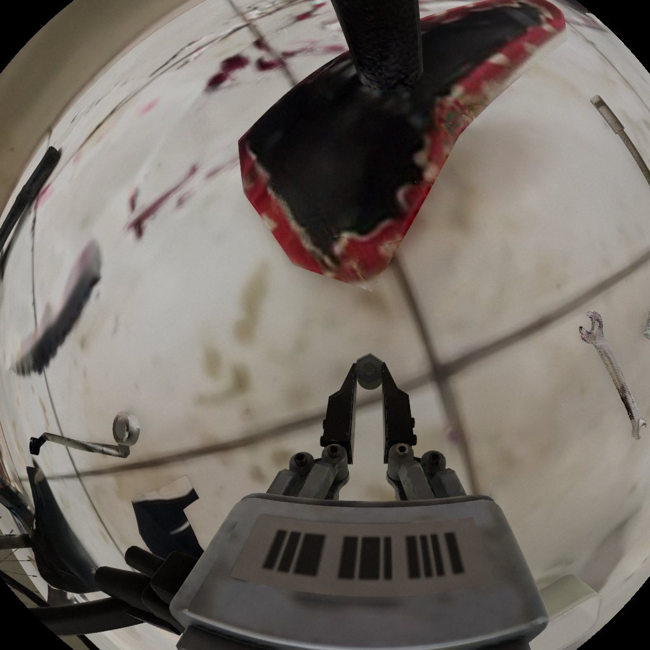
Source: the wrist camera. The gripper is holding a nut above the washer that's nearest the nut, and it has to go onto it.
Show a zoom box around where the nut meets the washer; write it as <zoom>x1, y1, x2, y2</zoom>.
<zoom>320, 310, 420, 410</zoom>
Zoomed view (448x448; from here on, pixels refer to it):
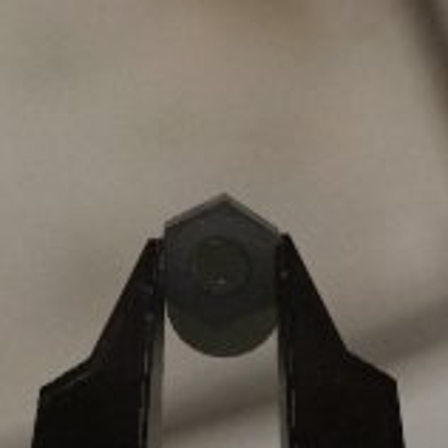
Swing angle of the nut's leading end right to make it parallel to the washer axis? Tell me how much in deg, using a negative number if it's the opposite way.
2
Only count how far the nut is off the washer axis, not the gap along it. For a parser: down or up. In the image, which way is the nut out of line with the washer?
up
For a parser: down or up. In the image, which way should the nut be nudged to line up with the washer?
down
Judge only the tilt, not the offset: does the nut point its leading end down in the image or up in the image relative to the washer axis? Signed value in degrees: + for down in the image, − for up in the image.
-4
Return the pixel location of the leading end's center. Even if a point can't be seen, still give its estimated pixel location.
(220, 255)
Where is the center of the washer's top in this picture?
(224, 300)
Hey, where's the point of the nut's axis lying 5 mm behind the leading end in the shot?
(219, 263)
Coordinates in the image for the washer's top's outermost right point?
(283, 301)
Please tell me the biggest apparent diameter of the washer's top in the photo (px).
119
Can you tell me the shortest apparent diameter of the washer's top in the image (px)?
115
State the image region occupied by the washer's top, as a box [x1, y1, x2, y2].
[165, 241, 283, 358]
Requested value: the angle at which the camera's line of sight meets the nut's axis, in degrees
12
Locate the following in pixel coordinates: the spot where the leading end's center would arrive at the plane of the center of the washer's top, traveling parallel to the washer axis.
(220, 254)
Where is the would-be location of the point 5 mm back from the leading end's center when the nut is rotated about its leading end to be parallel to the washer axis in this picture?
(218, 260)
